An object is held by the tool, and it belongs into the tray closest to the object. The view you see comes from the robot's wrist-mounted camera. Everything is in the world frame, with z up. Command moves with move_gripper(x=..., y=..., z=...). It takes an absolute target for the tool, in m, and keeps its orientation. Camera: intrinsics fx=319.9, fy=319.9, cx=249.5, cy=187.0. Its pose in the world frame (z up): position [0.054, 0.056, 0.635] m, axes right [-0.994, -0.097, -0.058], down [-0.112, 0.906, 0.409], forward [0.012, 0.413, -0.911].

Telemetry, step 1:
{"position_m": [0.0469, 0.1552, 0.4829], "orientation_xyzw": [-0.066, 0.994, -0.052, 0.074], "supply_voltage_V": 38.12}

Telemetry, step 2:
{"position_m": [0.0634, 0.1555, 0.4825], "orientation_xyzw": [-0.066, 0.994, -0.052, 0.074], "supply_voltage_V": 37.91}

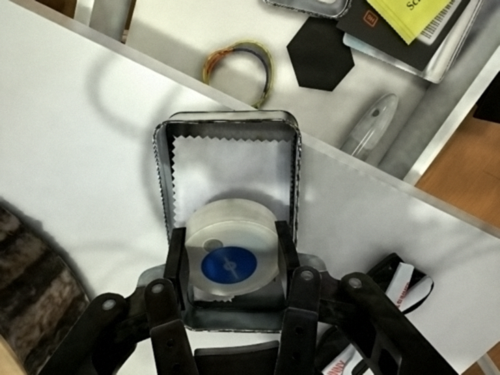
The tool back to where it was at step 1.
move_gripper(x=0.0469, y=0.1552, z=0.4829)
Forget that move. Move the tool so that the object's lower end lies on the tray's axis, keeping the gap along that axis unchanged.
move_gripper(x=0.0637, y=0.1645, z=0.4825)
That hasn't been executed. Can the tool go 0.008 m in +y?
move_gripper(x=0.0634, y=0.1635, z=0.4825)
